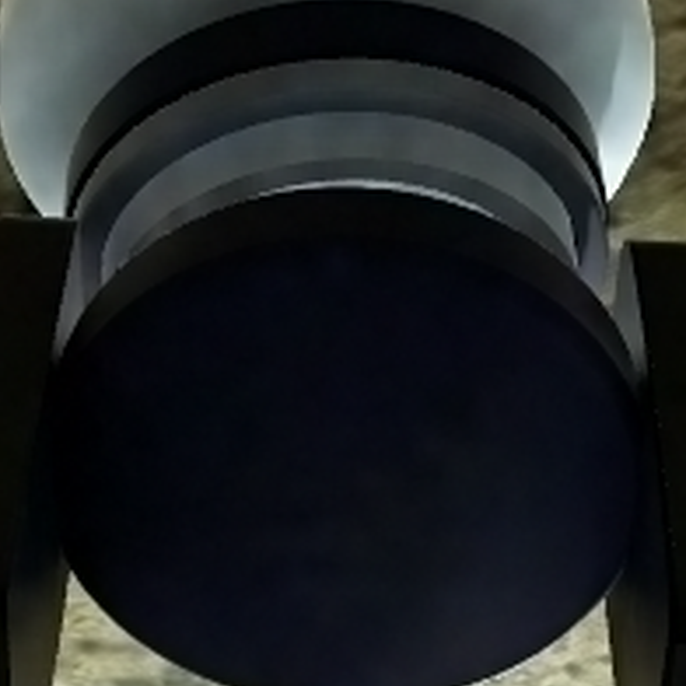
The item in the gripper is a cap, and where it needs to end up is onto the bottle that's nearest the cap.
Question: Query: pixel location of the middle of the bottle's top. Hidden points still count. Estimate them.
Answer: (343, 325)

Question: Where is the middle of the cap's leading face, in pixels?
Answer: (347, 429)

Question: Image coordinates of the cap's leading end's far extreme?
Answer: (358, 645)

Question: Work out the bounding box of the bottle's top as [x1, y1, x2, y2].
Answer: [101, 158, 582, 470]

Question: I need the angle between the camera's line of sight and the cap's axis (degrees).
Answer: 40°

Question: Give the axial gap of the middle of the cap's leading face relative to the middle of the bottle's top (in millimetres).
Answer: 9 mm

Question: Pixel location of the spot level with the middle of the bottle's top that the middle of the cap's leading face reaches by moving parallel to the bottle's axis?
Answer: (340, 319)

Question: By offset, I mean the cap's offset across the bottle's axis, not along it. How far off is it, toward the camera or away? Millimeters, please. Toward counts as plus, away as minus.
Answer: +1 mm

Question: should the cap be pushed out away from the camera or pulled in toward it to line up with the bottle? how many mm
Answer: pushed out away from the camera, 1 mm

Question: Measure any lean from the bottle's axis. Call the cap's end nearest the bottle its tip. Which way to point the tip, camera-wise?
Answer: Toward the camera.

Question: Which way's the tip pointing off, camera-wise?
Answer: Away from the camera.

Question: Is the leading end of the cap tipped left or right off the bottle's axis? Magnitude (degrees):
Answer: Right, 3°

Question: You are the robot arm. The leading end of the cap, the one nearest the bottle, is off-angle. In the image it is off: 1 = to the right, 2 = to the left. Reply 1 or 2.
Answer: 1

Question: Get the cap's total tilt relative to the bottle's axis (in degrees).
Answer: 14°
